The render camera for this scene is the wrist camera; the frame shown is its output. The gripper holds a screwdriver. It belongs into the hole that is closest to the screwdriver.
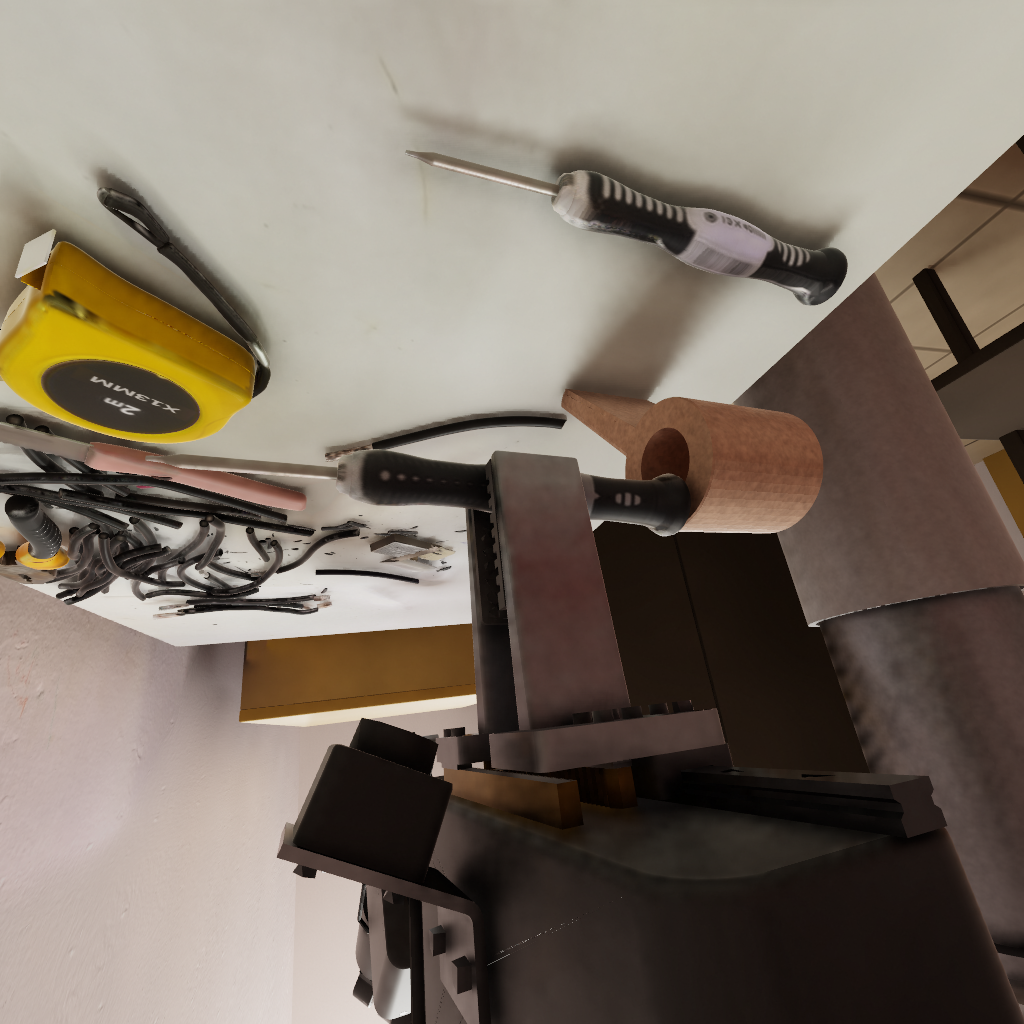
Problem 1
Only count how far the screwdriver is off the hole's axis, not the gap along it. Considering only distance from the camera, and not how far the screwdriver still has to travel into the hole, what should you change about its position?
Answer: Move it farther from the camera
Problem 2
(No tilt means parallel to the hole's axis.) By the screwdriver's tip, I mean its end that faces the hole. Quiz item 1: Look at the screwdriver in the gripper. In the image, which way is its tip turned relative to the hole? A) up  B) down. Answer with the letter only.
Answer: B
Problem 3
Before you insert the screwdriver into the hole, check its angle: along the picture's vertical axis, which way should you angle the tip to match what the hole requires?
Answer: Up
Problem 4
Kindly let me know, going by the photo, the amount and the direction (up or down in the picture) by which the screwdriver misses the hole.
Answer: Down, 13.0 mm
